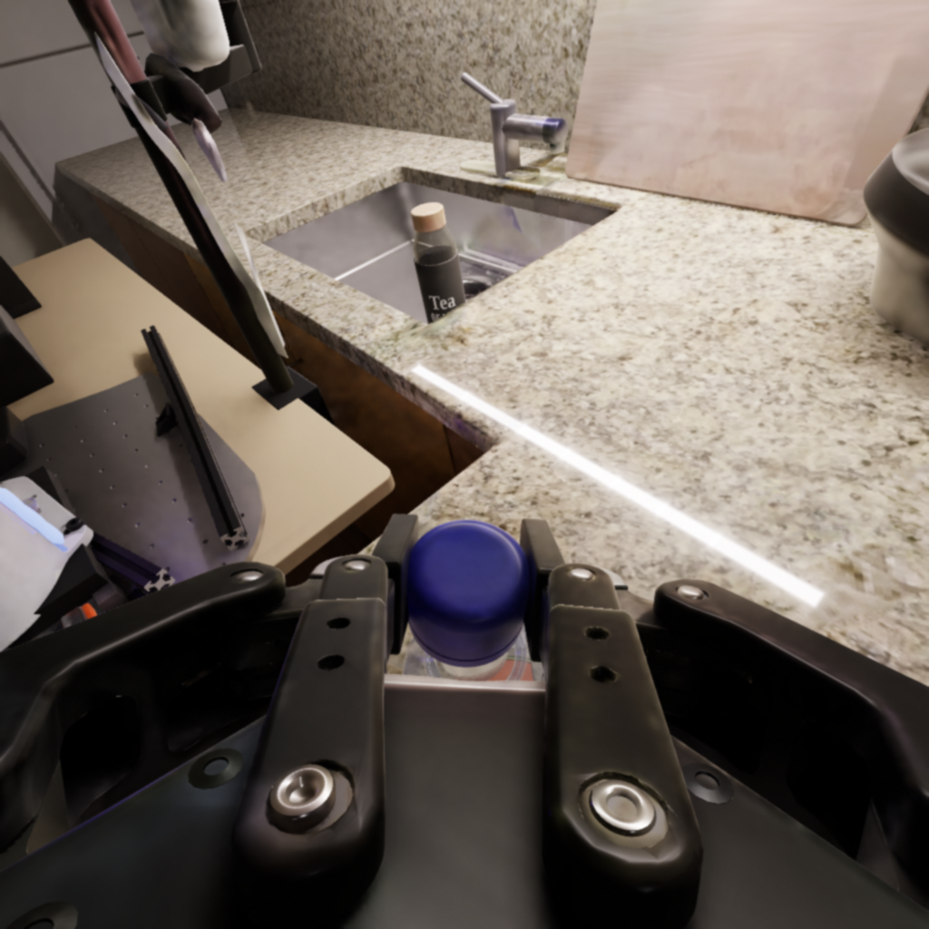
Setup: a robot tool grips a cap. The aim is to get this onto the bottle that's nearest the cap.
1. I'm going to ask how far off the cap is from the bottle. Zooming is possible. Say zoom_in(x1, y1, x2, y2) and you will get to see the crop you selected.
zoom_in(360, 530, 570, 740)
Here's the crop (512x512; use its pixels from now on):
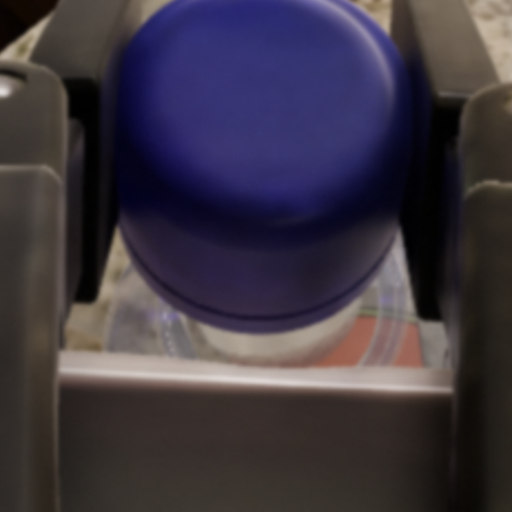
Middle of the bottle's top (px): (259, 233)
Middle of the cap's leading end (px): (258, 193)
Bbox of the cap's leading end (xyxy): [115, 72, 400, 335]
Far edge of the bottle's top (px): (232, 143)
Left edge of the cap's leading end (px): (118, 229)
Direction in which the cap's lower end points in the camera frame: [-0.02, 0.68, 0.73]
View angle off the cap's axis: 27°
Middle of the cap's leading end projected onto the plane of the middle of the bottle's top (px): (275, 249)
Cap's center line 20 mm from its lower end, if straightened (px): (228, 96)
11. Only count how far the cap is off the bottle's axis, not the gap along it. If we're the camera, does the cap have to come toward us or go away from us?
away from us
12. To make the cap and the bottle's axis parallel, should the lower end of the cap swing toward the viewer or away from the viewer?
Toward
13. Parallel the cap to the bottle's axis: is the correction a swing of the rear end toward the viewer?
No
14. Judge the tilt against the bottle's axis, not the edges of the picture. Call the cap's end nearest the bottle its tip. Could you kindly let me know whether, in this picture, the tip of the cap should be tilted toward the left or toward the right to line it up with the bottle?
The tip should be tilted toward the right.
